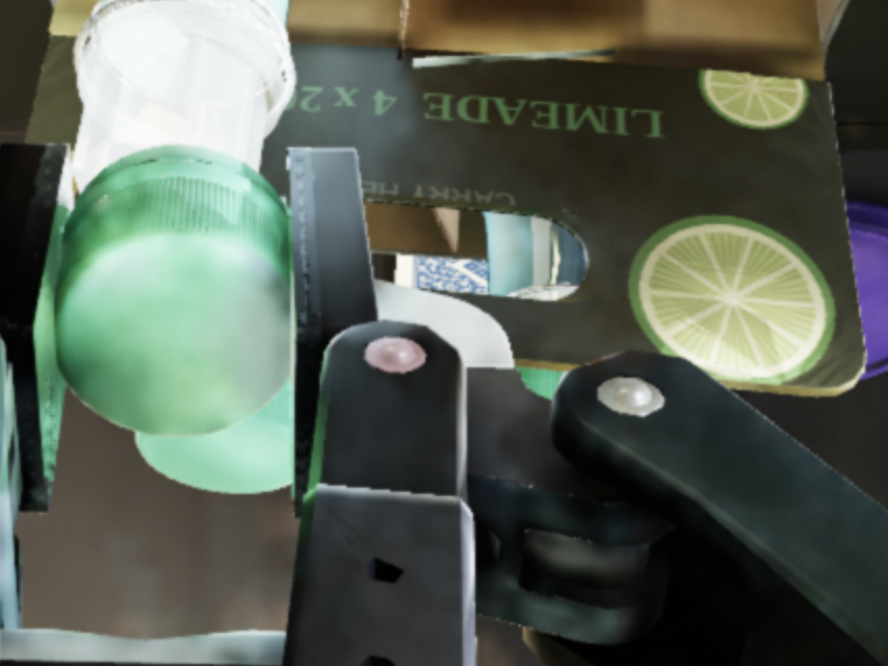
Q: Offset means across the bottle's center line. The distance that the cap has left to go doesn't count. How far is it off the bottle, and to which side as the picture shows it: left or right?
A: 2.8 mm to the right
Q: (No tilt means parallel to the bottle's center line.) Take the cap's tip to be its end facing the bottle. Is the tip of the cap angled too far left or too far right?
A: Too far left
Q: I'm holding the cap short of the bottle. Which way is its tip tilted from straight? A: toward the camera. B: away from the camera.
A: B
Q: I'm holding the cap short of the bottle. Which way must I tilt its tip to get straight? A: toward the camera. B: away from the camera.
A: A
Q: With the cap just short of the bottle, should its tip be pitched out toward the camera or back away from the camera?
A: Out toward the camera
